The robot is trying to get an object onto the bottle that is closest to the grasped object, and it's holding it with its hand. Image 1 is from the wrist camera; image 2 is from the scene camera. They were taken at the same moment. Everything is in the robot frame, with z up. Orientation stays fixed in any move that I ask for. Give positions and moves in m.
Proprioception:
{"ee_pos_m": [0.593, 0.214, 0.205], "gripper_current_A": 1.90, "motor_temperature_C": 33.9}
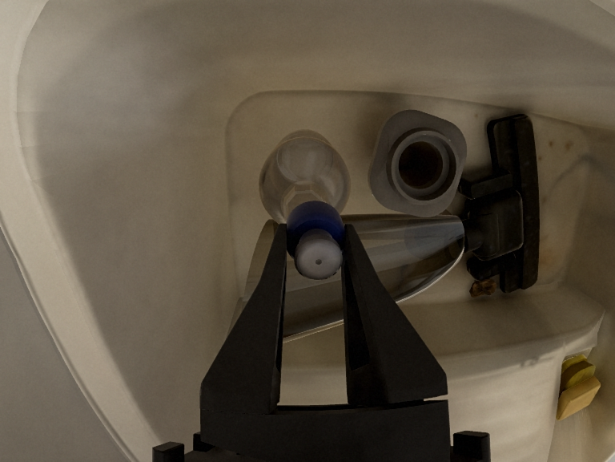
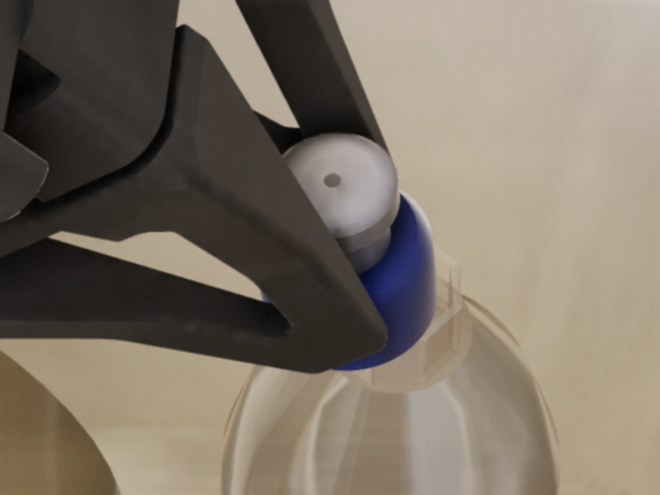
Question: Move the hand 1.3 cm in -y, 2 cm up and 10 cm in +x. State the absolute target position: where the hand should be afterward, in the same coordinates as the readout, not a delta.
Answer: [0.693, 0.201, 0.225]
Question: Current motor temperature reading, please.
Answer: 33.9 C
